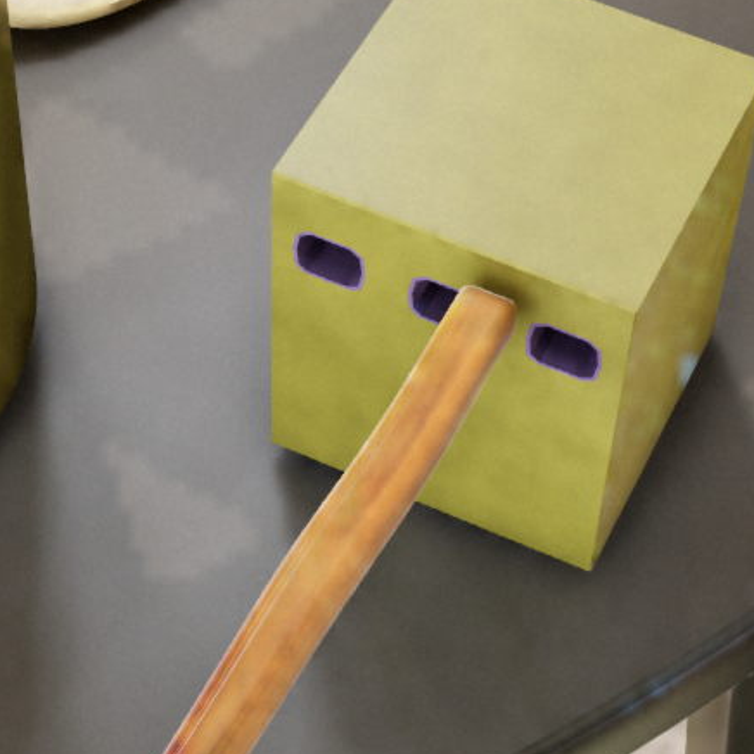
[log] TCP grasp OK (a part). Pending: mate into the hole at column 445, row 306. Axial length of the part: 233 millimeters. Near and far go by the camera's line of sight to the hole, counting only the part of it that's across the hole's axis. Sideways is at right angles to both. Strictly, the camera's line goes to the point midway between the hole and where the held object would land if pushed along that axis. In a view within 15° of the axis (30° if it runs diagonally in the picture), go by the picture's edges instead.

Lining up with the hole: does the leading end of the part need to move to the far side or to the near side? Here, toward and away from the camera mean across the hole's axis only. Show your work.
Leading end at (490, 304), hole at (445, 306)
Gap along the axis ≈ 2.5 mm
Pushed straight in, it lands at (497, 292)
Its miss has a component of 38.3 px to the near side
Scale that way ≈ 4.05 px/mm
Offset = 38.3 / 4.05 = 9.5 mm
Answer: Far side
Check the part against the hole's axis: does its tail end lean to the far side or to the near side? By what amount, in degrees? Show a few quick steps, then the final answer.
Leading end at (490, 304)
50 mm back along its center line: (346, 537)
If it were straight, that would be at (340, 558)
The difference has a component of 19.7 px to the near side
At about 3.84 px/mm, that's 19.7 / 3.84 = 5.1 mm
Its tail end leans asin(5.1 / 50) = 6° that way, so its leading end points to the far side
Answer: Near side, 6°
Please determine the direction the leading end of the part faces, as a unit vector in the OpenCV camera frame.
[0.38, -0.62, 0.69]
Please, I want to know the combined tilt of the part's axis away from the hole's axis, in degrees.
6°
